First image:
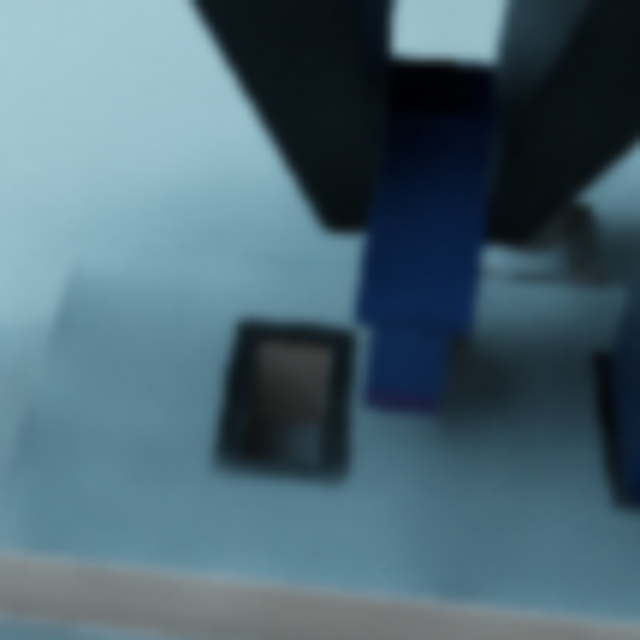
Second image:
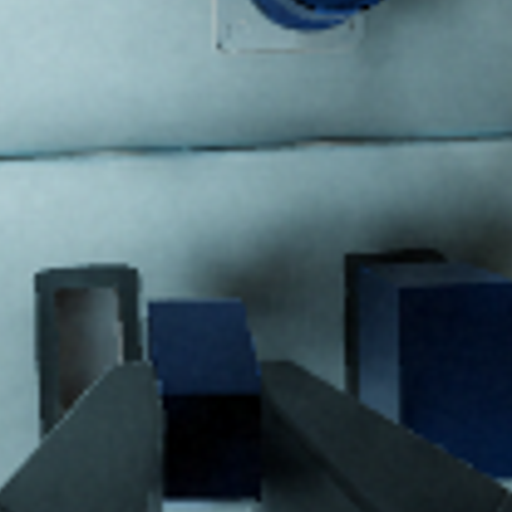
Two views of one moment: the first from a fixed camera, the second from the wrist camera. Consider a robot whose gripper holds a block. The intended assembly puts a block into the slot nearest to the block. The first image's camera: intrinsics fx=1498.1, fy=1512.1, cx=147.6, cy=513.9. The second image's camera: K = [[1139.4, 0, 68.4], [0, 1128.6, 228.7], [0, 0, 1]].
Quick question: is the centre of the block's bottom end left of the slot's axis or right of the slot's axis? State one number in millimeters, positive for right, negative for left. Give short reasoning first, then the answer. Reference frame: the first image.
Leading end at (404, 351), slot at (288, 396)
Gap along the axis ≈ 6.6 mm
Pushed straight in, it lands at (395, 407)
Its miss has a component of 107.6 px right
Scale that way ≈ 10.53 px/mm
Offset = 107.6 / 10.53 = 10.2 mm
So: 10.2

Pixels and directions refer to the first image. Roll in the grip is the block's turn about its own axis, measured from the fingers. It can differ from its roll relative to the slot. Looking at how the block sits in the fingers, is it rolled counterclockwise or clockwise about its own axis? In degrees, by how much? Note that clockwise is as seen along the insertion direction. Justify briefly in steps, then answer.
Across its leading end, its midline runs from (368, 347) to (440, 355)
Square in the fingers, that would run from (368, 347) to (440, 354)
So it's rolled about 1° clockwise
So: clockwise, 1°

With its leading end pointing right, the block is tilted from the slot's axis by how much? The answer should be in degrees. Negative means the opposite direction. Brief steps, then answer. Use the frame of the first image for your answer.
Leading end at (404, 351)
20 mm back along its center line: (432, 153)
If it were straight, that would be at (436, 154)
The difference has a component of 3.7 px left
At about 12.14 px/mm, that's 3.7 / 12.14 = 0.3 mm
Its back end leans asin(0.3 / 20) = 1° that way, so its leading end points right
So: 1
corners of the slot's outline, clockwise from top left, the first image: (258, 333), (332, 340), (321, 465), (240, 457)
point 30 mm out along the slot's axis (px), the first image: (317, 105)
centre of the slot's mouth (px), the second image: (90, 369)
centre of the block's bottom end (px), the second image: (185, 380)
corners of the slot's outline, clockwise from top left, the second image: (54, 288), (119, 285), (126, 449), (62, 452)
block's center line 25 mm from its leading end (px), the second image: (211, 445)
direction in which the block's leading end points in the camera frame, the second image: [0.01, -0.10, 1.00]
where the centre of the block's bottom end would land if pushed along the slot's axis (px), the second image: (179, 366)
